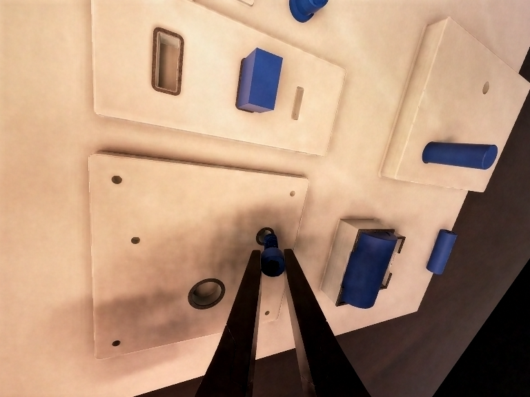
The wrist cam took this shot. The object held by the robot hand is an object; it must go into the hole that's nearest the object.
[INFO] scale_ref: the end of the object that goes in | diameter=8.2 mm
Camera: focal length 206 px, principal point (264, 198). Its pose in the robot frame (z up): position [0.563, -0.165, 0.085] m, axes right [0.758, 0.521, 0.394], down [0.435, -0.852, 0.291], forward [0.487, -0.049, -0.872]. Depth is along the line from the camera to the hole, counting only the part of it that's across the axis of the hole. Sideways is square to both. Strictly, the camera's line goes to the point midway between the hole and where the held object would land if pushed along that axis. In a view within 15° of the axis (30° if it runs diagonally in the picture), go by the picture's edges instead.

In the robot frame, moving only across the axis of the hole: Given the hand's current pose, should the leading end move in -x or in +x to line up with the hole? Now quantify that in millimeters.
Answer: -x, 2.9 mm
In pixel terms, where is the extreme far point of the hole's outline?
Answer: (269, 240)
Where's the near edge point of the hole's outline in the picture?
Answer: (261, 232)
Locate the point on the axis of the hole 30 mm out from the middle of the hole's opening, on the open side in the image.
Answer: (289, 263)
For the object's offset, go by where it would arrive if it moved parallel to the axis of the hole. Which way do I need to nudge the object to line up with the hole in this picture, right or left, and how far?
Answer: Left, 1.4 mm
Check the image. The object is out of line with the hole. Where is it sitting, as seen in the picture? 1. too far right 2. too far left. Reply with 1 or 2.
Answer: 1
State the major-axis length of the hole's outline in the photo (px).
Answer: 14 px
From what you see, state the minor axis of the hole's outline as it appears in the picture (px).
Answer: 11 px
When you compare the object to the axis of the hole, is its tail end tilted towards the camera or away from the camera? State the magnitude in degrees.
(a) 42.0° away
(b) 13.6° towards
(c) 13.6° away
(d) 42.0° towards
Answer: b
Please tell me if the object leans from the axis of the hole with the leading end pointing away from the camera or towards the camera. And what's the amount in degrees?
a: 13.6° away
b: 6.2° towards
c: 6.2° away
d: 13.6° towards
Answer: a
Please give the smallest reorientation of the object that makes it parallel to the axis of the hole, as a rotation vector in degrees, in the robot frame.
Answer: [-12, 18, 0]
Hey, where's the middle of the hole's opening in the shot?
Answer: (265, 236)
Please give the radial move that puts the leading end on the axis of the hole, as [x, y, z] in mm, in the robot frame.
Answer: [-2.9, -0.5, 0.0]
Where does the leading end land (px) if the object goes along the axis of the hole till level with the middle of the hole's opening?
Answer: (269, 237)
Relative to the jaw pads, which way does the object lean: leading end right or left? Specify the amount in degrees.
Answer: Left, 0.5°
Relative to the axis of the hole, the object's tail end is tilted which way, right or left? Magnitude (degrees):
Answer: Left, 17.4°
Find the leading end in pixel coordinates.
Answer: (270, 239)
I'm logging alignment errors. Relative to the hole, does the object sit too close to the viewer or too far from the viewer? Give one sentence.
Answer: It sits too far from the viewer.
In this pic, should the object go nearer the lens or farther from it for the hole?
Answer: Nearer
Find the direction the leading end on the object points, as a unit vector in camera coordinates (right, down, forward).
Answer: [-0.02, -0.31, 0.95]
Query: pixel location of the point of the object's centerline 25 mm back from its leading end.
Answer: (272, 263)
